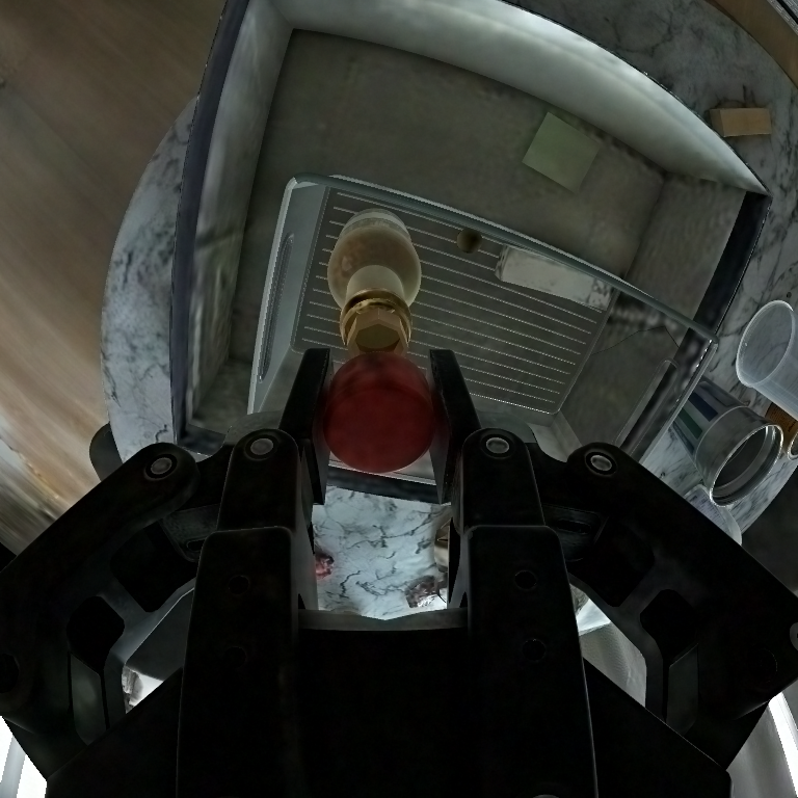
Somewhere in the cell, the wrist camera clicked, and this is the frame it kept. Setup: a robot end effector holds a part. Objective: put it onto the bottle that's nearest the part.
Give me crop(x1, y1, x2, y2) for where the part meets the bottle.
crop(260, 250, 510, 500)
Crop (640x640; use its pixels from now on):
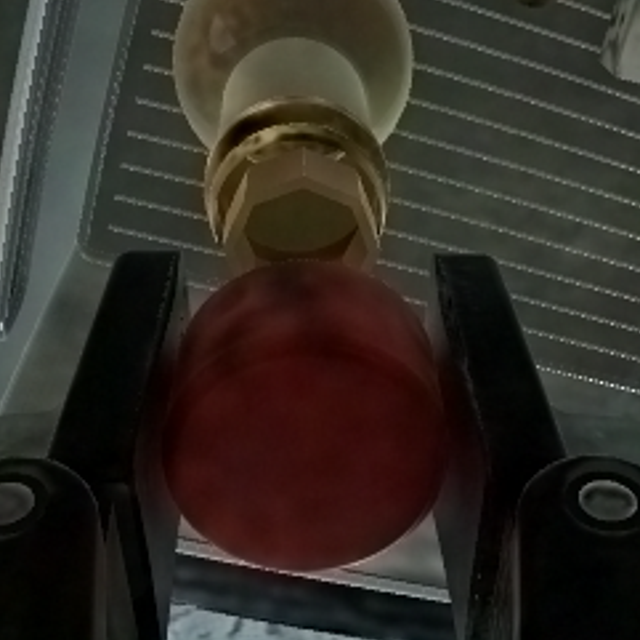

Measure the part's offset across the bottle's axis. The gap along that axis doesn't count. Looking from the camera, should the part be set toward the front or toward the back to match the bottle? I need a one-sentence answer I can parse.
It should be set toward the back.

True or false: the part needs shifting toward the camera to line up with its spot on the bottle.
False

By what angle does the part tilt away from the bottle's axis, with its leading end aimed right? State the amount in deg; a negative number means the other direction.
0

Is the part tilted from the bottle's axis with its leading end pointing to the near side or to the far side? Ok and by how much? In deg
0 deg

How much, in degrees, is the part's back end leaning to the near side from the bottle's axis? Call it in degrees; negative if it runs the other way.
0

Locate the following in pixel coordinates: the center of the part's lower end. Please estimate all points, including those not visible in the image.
(305, 378)

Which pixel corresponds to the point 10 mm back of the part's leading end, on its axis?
(307, 441)

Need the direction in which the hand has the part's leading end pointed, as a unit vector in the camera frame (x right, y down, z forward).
[-0.06, -0.54, 0.84]

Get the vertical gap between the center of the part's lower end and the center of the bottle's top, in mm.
34.8 mm

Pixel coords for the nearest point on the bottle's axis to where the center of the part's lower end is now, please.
(304, 410)

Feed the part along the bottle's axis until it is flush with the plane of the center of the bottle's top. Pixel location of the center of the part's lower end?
(301, 223)
